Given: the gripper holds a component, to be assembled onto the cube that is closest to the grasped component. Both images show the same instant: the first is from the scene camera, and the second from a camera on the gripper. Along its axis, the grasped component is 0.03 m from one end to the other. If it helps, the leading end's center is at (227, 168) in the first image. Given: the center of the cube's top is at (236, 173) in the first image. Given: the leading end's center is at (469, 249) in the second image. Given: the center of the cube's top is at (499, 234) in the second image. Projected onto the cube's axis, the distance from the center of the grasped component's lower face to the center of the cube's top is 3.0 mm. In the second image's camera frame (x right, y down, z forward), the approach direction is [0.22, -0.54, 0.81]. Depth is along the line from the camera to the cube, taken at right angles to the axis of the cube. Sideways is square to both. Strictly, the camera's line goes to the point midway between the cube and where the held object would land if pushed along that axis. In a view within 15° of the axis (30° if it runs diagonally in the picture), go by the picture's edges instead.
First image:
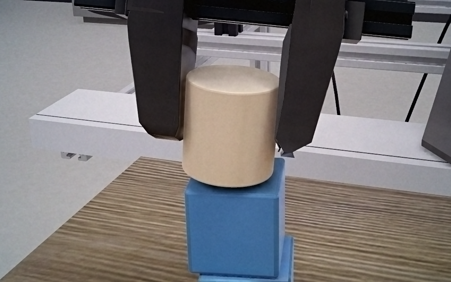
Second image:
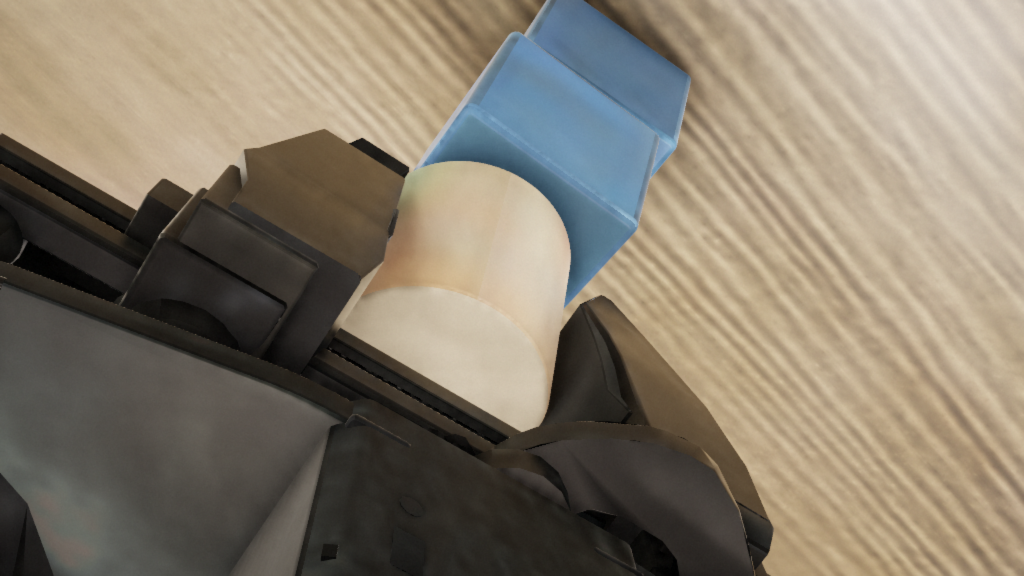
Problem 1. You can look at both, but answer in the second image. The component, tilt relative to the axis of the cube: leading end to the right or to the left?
left
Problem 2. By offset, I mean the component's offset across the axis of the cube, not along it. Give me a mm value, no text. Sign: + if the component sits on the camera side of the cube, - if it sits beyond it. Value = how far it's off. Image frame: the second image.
-2
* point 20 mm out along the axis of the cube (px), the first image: (234, 114)
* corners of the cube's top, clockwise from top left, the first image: (199, 153), (285, 156), (278, 195), (182, 191)
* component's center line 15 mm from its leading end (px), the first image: (230, 123)
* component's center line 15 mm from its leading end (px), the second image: (451, 311)
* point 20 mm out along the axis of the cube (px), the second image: (463, 313)
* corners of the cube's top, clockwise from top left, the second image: (467, 100), (642, 228), (527, 351), (366, 240)
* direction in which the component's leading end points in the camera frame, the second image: [0.13, -0.57, 0.81]
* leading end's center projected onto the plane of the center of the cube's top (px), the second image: (474, 238)
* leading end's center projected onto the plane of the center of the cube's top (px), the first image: (227, 176)
